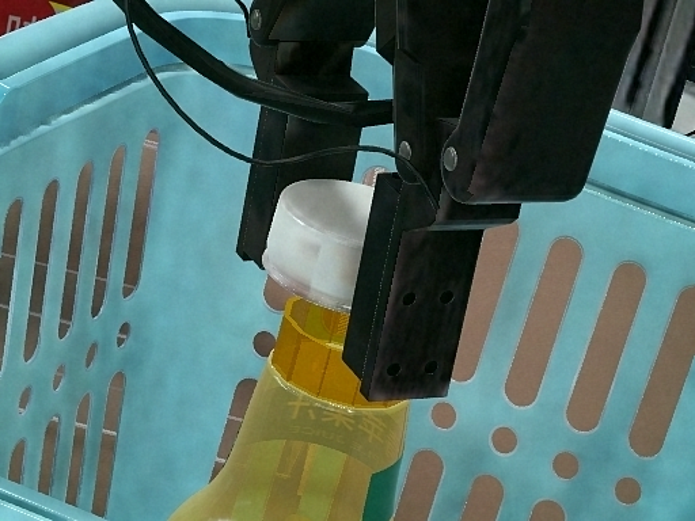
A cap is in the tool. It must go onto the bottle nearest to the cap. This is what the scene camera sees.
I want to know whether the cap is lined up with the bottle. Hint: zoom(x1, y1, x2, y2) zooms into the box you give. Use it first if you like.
zoom(160, 120, 520, 480)
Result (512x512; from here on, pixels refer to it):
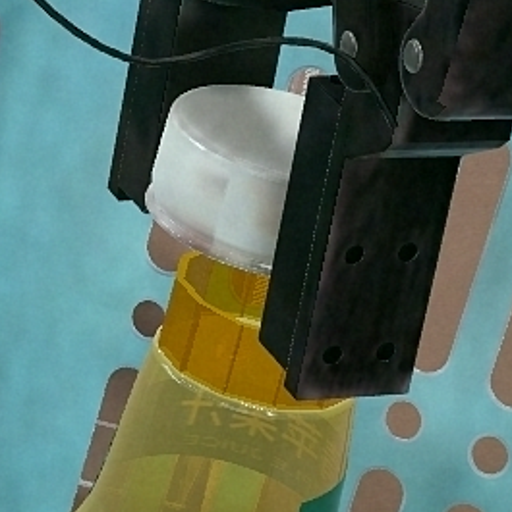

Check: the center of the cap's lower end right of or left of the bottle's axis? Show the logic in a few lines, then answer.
Lower end at [263, 227], bottle at [276, 291]
Gap along the axis ≈ 8.3 mm
Pushed straight on, it lands at [250, 273]
Its miss has a component of 29.6 px left
Scale that way ≈ 6.25 px/mm
Offset = 29.6 / 6.25 = 4.7 mm
So: Left

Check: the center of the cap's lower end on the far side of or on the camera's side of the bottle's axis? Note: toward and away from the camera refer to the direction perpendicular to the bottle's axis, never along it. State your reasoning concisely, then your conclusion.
Lower end at [263, 227], bottle at [276, 291]
Gap along the axis ≈ 8.3 mm
Pushed straight on, it lands at [250, 273]
Its miss has a component of 11.1 px away from the camera
Scale that way ≈ 2.49 px/mm
Offset = 11.1 / 2.49 = 4.5 mm
So: Far side

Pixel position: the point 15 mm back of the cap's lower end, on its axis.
[286, 142]

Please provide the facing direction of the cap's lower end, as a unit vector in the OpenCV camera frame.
[-0.25, 0.90, 0.37]
